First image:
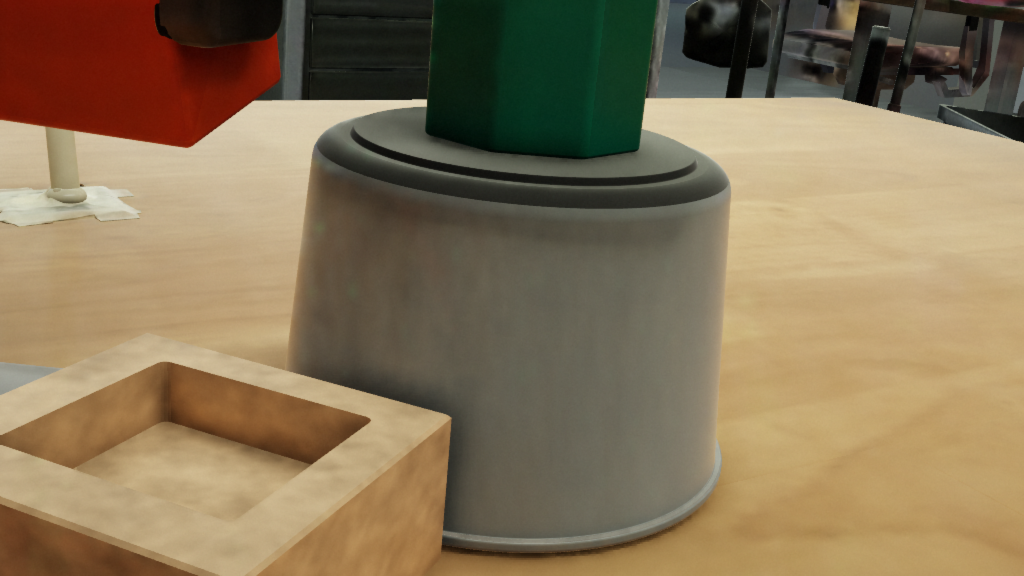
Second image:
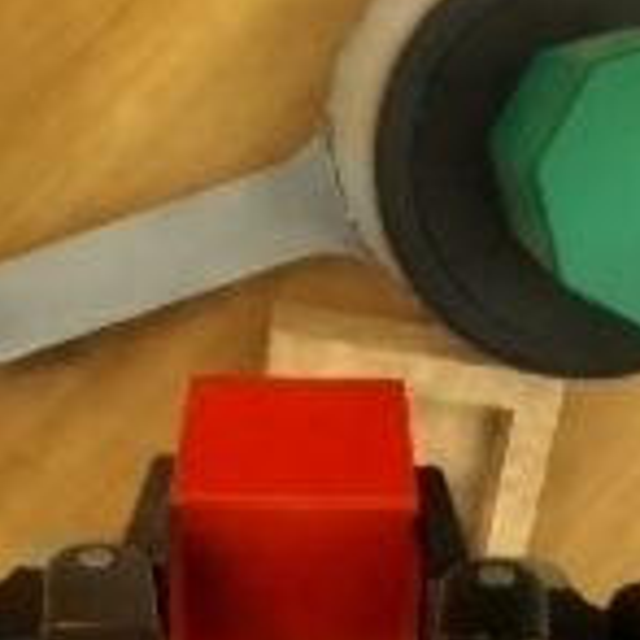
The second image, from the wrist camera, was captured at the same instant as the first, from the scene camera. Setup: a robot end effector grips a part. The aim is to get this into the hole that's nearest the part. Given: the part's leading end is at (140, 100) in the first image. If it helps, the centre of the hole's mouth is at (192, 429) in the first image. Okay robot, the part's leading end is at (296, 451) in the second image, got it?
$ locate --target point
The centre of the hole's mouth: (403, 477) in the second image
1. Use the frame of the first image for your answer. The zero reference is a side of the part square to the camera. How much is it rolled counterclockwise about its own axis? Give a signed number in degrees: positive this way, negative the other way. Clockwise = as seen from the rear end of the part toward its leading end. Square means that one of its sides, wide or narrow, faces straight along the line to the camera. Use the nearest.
-35

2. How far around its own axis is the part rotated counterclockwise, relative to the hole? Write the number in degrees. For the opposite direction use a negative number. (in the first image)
8

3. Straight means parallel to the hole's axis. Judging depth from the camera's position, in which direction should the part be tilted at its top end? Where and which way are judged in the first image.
Away from the camera's position

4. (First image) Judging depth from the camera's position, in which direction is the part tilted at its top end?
Toward the camera's position

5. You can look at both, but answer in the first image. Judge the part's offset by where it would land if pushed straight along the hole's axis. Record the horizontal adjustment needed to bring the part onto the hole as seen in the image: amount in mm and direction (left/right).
6.8 mm right

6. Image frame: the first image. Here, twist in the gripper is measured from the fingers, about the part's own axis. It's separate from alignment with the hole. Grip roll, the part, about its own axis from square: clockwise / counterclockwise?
Counterclockwise

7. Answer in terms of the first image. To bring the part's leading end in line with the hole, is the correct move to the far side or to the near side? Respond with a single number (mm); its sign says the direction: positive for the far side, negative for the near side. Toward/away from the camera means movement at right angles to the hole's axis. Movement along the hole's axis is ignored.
-28.3

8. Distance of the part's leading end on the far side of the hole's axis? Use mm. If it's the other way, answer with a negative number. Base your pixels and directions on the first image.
28.3

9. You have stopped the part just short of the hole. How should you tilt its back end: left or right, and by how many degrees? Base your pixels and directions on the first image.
Right, 7°

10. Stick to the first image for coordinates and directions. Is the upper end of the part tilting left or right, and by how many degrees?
Left, 7 degrees
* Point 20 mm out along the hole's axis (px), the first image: (192, 294)
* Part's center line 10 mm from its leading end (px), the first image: (130, 35)
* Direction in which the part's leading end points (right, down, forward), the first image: [-0.02, 0.86, 0.51]
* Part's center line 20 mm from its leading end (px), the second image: (295, 528)
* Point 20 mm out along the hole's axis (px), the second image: (412, 518)
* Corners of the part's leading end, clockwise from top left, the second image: (188, 370), (407, 374), (397, 525), (194, 522)
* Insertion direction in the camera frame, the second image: [-0.12, -0.23, 0.97]
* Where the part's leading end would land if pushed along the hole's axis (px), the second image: (298, 376)
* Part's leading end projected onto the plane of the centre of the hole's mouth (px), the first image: (144, 353)
